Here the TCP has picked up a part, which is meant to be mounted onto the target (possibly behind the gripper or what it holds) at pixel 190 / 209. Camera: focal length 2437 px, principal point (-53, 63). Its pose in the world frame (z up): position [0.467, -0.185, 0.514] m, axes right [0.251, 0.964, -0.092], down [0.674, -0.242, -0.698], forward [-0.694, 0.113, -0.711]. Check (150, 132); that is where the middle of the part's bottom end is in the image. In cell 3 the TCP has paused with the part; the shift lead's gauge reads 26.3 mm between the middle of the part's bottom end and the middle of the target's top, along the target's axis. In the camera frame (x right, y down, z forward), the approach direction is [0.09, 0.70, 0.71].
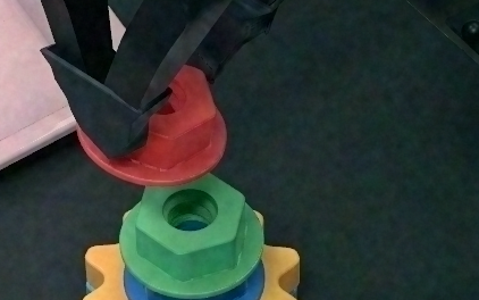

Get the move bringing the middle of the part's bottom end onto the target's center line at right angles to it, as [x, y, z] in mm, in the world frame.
[3.0, 8.0, 0.0]

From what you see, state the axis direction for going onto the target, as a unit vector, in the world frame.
[0.00, 0.00, -1.00]

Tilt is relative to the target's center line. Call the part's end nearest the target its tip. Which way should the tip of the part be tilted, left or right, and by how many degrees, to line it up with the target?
Right, 10 degrees

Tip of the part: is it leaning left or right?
Left.

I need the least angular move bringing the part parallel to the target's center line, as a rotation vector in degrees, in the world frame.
[10, -1, 0]

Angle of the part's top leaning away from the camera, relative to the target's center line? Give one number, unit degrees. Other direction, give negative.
2

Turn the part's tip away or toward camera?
away

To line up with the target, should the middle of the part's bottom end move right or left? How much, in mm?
right, 8.5 mm

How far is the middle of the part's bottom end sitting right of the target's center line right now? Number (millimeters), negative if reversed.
-8.5

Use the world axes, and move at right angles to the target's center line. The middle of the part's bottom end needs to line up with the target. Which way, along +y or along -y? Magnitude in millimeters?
+y, 8.0 mm

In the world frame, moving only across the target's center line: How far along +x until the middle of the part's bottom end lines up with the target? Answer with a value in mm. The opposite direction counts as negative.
3.0

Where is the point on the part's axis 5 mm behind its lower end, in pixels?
(153, 117)

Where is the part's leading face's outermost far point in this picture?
(148, 79)

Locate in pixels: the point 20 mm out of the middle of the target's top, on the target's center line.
(189, 151)

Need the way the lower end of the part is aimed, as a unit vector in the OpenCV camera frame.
[-0.08, 0.71, 0.70]

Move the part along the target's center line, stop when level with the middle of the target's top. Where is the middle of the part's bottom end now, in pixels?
(154, 208)
